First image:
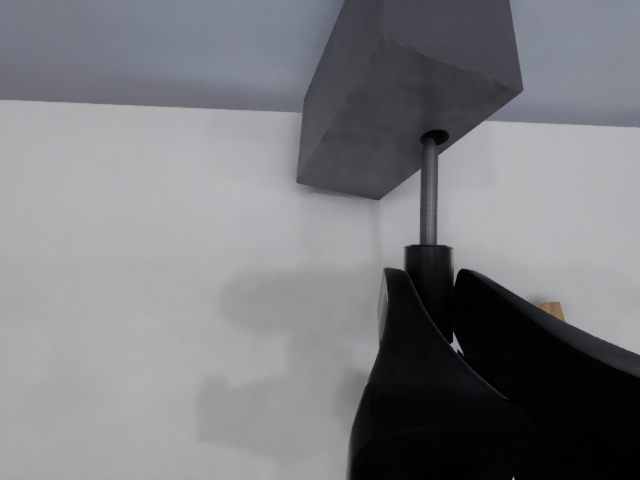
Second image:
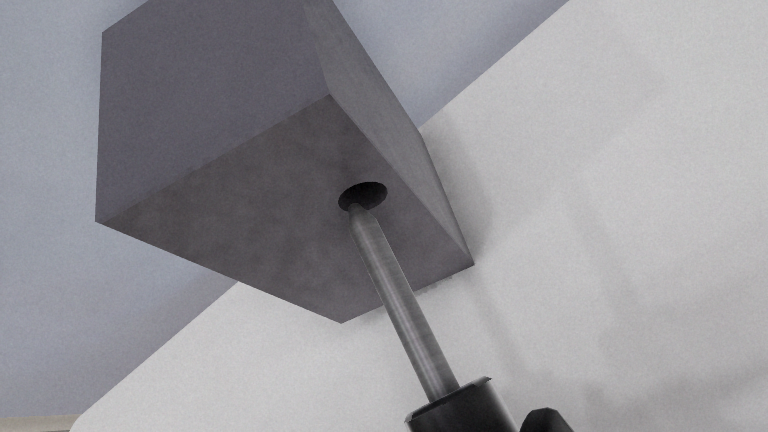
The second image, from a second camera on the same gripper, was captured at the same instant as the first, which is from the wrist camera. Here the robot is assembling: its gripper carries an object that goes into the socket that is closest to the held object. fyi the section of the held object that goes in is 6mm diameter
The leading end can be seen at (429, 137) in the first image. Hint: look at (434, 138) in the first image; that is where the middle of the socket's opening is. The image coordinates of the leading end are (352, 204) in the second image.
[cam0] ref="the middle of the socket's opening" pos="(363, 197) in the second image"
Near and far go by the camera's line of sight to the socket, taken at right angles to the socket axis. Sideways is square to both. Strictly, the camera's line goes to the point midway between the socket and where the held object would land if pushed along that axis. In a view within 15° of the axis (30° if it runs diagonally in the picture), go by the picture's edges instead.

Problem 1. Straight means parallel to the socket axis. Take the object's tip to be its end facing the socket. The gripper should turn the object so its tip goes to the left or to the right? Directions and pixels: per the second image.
So the tip goes to the right.
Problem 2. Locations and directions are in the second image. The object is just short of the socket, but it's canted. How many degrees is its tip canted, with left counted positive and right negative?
+9°
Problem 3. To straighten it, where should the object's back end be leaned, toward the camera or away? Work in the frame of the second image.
It should be leaned toward the camera.
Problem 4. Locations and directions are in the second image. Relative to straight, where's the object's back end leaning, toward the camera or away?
It's leaning away from the camera.
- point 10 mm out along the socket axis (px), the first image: (435, 161)
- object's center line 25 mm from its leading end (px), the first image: (428, 204)
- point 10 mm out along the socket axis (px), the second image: (375, 239)
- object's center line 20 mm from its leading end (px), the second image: (395, 293)
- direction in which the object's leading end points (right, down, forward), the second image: [-0.42, -0.84, 0.34]
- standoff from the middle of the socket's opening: 0.8 mm
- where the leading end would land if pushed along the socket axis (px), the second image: (351, 201)
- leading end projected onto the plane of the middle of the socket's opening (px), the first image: (429, 135)
